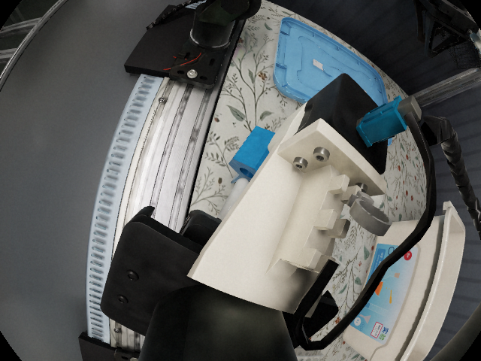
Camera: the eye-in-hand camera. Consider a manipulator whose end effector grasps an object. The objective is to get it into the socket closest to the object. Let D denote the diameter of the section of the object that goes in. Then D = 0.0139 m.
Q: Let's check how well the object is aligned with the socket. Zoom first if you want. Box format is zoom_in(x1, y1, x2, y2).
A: zoom_in(190, 140, 290, 240)
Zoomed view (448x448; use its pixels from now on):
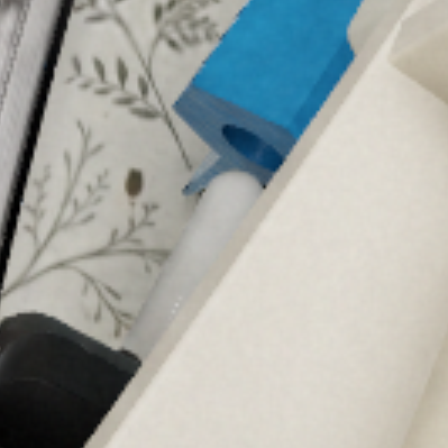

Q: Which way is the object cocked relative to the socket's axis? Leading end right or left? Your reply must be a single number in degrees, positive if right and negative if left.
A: -5

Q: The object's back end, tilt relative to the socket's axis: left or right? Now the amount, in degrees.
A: Right, 5°

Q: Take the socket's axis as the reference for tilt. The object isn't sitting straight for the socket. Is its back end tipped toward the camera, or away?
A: Toward

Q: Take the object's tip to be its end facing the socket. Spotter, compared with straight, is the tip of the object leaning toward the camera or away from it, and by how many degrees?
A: Away from the camera, 6°

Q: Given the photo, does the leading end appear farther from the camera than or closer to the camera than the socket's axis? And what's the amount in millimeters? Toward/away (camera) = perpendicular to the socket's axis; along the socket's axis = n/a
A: Hard to tell from this view: probably between 1.0 mm closer and 10.0 mm farther. A closer look or another angle would help.

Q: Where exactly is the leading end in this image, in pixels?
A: (248, 174)

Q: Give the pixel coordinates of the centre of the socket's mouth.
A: (254, 149)

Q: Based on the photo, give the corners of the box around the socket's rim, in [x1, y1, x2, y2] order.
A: [221, 125, 288, 172]

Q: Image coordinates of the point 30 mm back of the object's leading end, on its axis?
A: (186, 295)

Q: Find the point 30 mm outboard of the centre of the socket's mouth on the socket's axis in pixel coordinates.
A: (179, 264)

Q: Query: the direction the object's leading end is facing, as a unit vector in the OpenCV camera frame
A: [0.43, -0.82, 0.36]

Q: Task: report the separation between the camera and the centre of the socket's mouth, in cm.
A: 18.9 cm

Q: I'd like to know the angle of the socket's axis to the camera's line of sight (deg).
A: 72°

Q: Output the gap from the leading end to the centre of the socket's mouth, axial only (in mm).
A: 5.1 mm

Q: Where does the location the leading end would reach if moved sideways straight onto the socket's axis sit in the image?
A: (242, 168)

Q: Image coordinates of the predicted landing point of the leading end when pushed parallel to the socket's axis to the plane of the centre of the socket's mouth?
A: (260, 155)
